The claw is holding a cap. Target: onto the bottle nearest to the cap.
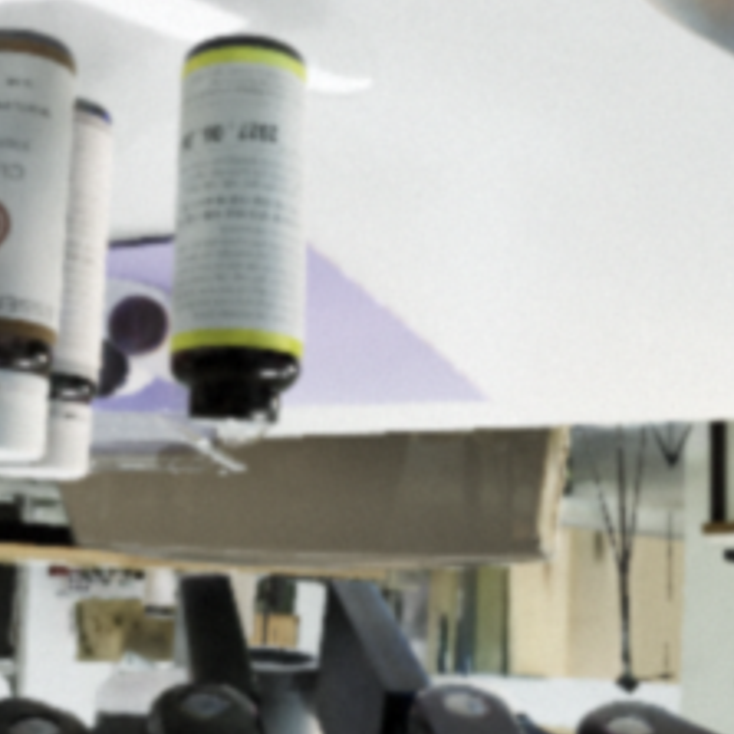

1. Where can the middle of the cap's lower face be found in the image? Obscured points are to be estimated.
(262, 656)
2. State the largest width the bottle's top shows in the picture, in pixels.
91 px
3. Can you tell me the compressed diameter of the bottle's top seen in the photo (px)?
13 px
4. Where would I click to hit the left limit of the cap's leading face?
(193, 652)
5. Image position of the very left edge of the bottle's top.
(187, 419)
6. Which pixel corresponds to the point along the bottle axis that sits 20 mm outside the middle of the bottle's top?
(228, 535)
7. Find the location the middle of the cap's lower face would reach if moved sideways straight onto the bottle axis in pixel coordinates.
(223, 647)
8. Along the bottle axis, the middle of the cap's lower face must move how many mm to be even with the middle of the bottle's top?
40 mm
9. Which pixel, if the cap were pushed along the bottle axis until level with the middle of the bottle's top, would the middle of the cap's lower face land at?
(273, 404)
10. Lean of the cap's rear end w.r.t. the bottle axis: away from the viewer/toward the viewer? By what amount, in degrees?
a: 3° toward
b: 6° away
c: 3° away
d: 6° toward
b
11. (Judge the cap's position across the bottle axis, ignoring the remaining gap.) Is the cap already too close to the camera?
Yes
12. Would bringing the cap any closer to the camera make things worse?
Yes
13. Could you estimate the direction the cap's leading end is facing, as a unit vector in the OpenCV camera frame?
[0.05, -1.00, 0.00]
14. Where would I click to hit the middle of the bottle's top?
(233, 421)
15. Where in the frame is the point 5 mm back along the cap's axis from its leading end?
(260, 687)
